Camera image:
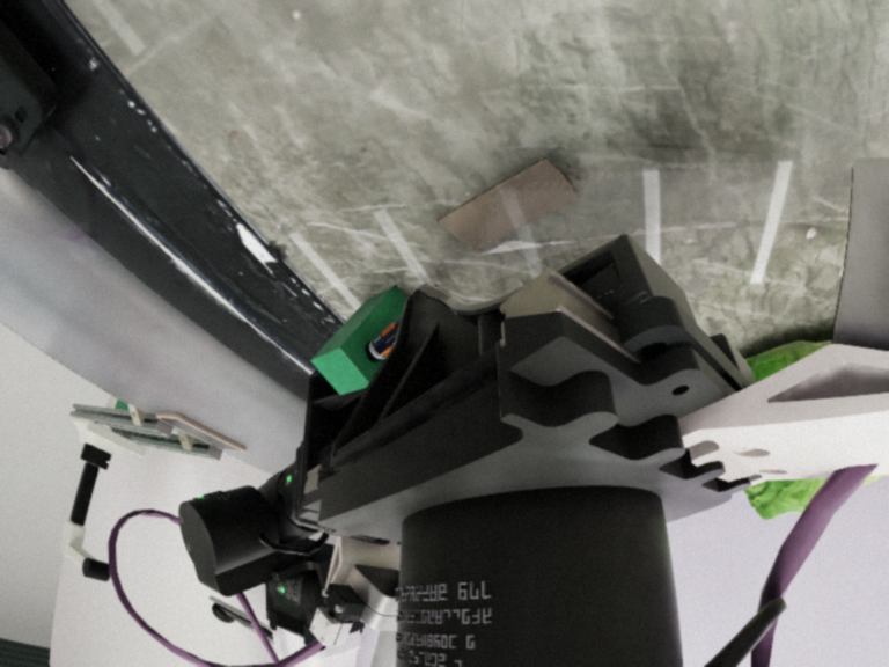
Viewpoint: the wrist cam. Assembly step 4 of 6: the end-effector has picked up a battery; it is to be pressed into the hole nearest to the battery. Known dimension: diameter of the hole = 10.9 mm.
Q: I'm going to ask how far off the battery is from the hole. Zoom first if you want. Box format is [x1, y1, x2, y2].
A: [330, 290, 450, 410]
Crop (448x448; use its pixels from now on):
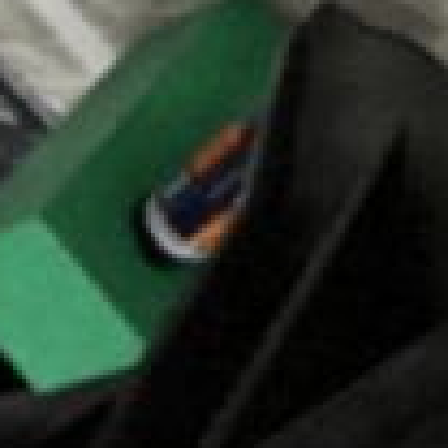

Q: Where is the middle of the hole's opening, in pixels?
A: [164, 230]

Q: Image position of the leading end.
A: [180, 223]

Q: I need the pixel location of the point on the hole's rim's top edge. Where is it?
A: [149, 188]

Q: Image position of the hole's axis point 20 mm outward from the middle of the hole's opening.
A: [272, 189]

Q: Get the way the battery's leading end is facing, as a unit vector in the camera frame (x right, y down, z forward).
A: [-0.61, 0.43, 0.66]

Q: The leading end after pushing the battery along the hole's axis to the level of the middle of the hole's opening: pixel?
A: [167, 228]

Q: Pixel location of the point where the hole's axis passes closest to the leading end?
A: [178, 225]

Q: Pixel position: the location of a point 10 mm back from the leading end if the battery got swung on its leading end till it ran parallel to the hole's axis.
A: [233, 203]

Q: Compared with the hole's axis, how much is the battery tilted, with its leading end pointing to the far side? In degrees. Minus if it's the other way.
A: +3

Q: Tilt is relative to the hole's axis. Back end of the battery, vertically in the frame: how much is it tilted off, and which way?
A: 12°, up

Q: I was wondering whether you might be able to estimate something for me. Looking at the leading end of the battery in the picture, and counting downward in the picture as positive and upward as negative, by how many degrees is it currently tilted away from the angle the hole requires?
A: +12°

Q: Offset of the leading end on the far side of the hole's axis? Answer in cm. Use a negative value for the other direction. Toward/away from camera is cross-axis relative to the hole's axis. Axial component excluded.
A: +0.05
